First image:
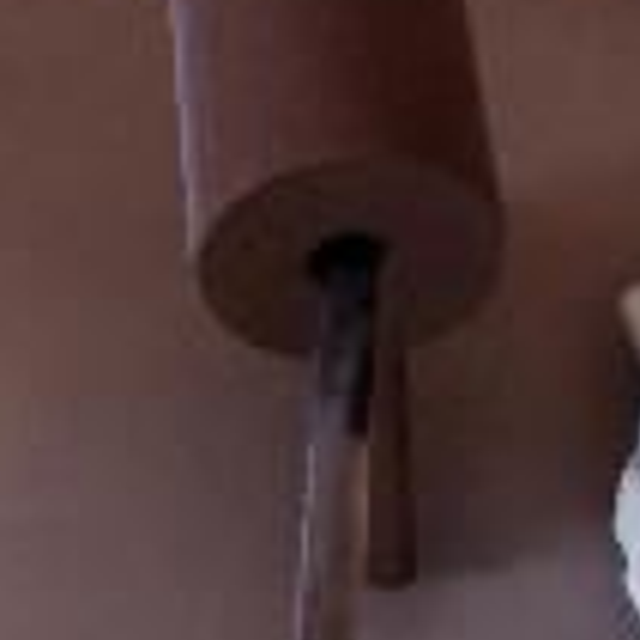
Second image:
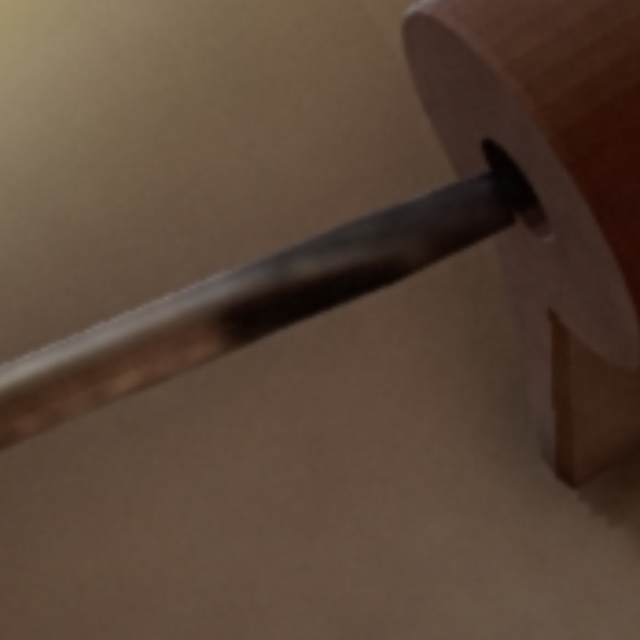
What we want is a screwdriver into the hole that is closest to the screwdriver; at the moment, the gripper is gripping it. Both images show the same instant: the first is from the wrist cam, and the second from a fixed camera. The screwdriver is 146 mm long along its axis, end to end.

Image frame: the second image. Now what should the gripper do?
Tilt the screwdriver's tail end 9 deg down in the image, pivoting on its leading end. Then guide it straight in.

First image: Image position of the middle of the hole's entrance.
[350, 263]

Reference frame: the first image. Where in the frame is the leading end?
[352, 269]

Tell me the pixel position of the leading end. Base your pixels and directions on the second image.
[503, 196]

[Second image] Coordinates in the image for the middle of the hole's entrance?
[516, 189]

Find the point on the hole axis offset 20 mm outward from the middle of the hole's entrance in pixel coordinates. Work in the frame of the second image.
[250, 355]

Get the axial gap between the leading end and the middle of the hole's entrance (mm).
1.0 mm

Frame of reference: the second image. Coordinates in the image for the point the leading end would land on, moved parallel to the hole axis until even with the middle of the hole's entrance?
[517, 188]

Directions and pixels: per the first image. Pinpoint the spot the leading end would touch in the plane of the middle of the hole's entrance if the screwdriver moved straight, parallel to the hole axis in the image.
[351, 260]
